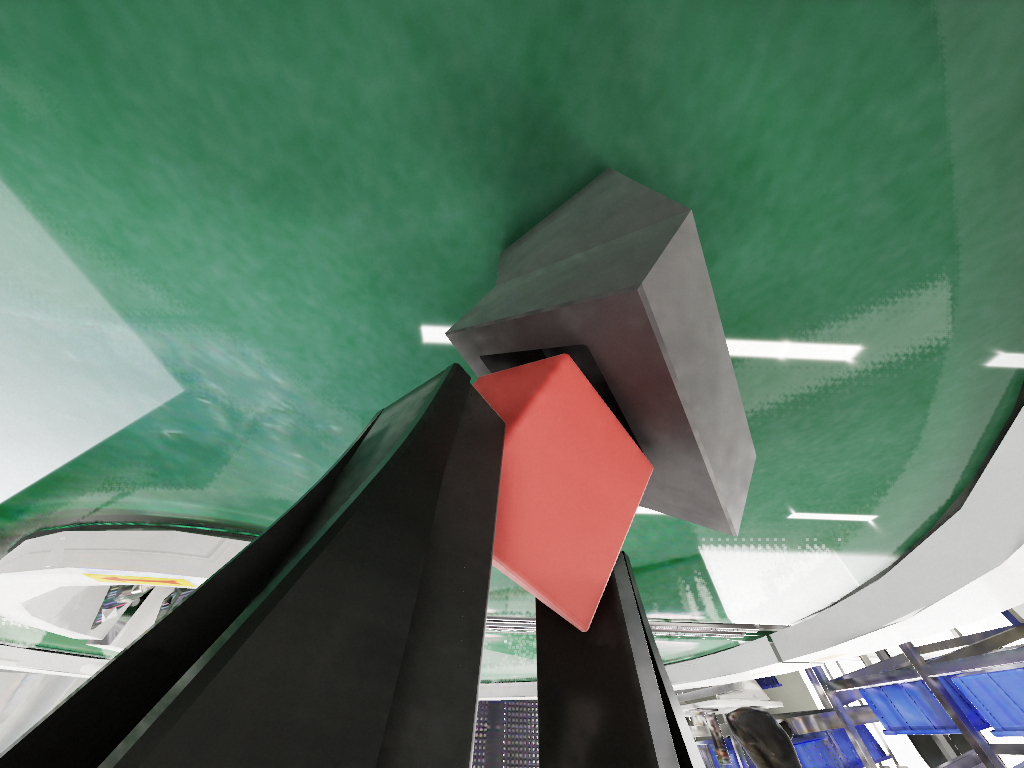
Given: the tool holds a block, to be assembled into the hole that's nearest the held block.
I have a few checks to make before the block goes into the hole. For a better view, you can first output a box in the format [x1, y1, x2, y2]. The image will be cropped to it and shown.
[450, 250, 770, 570]
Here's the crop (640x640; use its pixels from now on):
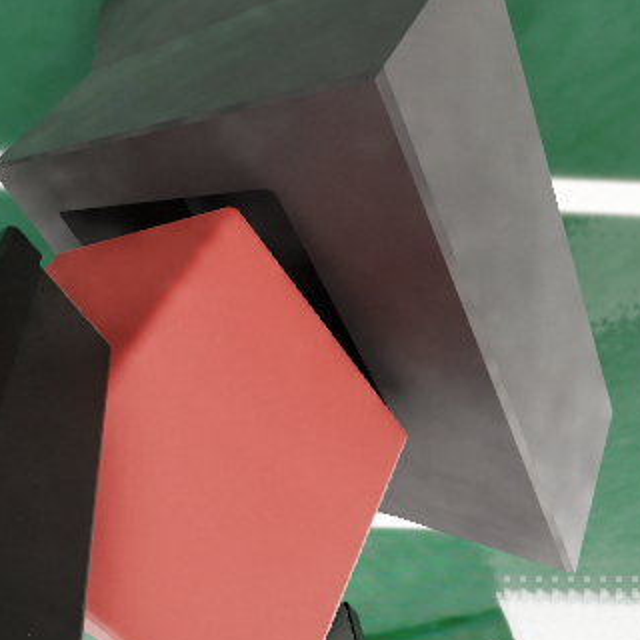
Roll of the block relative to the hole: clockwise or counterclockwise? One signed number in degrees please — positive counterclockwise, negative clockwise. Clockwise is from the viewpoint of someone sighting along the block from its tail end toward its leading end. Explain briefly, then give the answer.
Across its leading end, its midline runs from [129, 231] to [289, 420]
Matched to the hole, that would run from [144, 228] to [273, 417]
So it's rolled about 9° counterclockwise
So: 9
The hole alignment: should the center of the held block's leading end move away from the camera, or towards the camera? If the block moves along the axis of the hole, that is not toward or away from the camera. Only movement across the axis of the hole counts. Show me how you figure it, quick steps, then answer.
Leading end at [215, 332], hole at [214, 309]
Gap along the axis ≈ 3.6 mm
Pushed straight in, it lands at [229, 312]
Its miss has a component of 6.3 px towards the camera
Scale that way ≈ 3.83 px/mm
Offset = 6.3 / 3.83 = 1.6 mm
So: away
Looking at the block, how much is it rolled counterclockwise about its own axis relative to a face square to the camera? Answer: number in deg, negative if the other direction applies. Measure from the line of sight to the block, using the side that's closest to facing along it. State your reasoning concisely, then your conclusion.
Across its leading end, its midline runs from [129, 231] to [289, 420]
Square to the camera, that would run from [101, 259] to [339, 413]
So it's rolled about 33° clockwise
So: -33
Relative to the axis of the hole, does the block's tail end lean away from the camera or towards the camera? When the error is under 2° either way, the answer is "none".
none
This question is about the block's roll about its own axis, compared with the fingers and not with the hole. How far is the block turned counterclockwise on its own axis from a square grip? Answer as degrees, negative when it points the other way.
5
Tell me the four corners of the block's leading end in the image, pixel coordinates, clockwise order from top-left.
[58, 251], [236, 201], [412, 435], [203, 410]
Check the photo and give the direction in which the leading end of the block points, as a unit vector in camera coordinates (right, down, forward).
[0.55, -0.69, 0.47]
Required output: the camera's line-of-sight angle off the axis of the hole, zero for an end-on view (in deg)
60
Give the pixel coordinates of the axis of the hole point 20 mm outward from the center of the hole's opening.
[130, 432]
